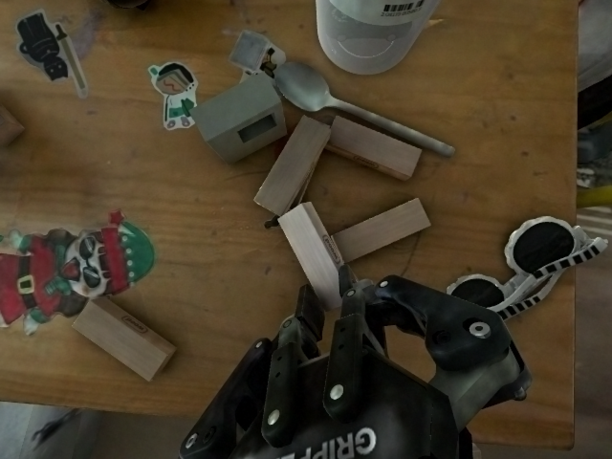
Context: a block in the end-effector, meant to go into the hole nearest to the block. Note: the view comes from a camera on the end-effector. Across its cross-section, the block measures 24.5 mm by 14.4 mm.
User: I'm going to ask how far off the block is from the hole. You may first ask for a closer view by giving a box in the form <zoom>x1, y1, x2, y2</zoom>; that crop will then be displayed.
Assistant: <zoom>110, 20, 450, 360</zoom>
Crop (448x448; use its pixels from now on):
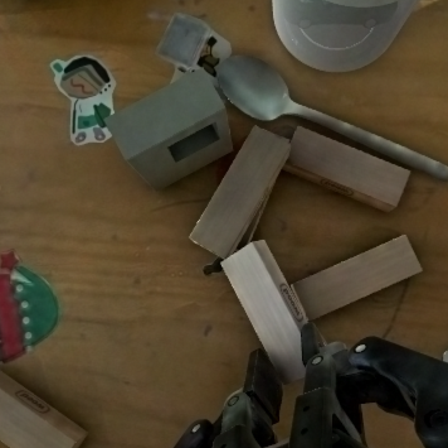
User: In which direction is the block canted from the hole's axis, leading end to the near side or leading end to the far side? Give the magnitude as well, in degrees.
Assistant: Far side, 0.9°
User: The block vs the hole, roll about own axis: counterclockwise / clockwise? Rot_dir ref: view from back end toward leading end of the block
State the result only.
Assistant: Counterclockwise
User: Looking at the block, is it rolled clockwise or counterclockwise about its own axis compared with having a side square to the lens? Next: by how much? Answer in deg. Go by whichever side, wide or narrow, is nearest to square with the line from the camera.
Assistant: Counterclockwise, 29.6°
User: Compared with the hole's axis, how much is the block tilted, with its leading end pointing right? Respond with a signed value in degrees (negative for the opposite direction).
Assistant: 1.0
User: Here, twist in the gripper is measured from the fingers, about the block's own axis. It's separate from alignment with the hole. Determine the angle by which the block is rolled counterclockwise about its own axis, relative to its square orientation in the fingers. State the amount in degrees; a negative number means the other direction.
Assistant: 15.3
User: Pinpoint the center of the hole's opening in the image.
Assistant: [194, 143]
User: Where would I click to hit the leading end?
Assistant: [242, 250]
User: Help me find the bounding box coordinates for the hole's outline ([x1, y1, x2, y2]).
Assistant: [166, 121, 220, 162]
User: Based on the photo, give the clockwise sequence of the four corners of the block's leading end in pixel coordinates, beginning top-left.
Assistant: [219, 262], [252, 241], [264, 239], [233, 259]
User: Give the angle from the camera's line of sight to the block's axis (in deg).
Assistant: 80.5°
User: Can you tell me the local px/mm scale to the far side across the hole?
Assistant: 0.9
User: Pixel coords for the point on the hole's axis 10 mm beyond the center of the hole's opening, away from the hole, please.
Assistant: [203, 158]
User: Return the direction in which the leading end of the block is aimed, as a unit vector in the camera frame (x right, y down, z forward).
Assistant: [-0.47, -0.88, 0.08]
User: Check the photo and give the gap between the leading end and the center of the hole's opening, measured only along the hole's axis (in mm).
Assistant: 65.9 mm
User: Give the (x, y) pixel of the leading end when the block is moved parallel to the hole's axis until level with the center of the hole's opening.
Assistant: [187, 150]
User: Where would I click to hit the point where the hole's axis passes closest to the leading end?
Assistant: [250, 245]
